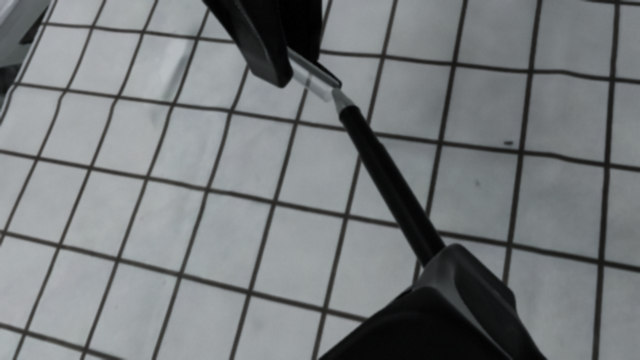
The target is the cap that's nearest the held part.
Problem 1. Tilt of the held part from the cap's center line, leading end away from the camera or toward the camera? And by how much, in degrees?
Away, 24°
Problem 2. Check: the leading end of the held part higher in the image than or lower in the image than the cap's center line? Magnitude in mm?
Higher, 1.3 mm
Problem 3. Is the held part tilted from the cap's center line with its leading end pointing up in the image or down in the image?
Up
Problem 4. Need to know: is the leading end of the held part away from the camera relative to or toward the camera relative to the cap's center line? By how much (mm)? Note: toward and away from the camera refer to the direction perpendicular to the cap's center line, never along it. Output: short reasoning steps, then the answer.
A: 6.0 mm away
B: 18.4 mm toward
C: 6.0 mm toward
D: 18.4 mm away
Leading end at (335, 90), cap at (331, 92)
Gap along the axis ≈ 4.0 mm
Pushed straight in, it lands at (328, 85)
Its miss has a component of 6.9 px toward the camera
Scale that way ≈ 1.15 px/mm
Offset = 6.9 / 1.15 = 6.0 mm
=> C
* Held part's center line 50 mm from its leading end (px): (388, 179)
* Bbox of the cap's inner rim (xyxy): [324, 82, 339, 101]
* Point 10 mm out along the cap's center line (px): (350, 105)
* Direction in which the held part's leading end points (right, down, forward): [-0.32, -0.69, 0.64]
